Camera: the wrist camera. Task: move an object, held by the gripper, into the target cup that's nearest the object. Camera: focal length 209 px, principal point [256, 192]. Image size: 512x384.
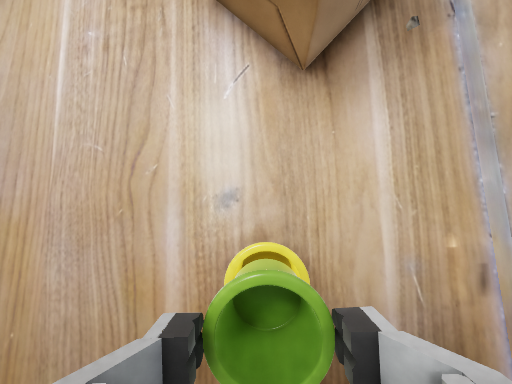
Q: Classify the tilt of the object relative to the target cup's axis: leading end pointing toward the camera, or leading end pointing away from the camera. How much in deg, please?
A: Toward, 5°

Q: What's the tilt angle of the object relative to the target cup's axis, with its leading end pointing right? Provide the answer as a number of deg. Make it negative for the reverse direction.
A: -1

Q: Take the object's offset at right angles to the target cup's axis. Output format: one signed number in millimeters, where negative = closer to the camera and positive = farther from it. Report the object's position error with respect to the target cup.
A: -2.1

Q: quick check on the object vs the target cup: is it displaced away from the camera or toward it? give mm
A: toward the camera, 2.1 mm
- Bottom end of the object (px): [266, 294]
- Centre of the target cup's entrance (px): [266, 287]
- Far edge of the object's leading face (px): [266, 330]
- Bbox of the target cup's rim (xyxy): [231, 251, 301, 324]
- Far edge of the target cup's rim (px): [267, 324]
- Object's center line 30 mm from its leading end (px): [267, 329]
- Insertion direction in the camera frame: [0.05, 0.10, 0.99]
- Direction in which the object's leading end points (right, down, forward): [0.03, 0.01, 1.00]
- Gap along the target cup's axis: 17.0 mm
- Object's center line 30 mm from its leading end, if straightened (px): [266, 322]
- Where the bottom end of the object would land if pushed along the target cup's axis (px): [266, 283]
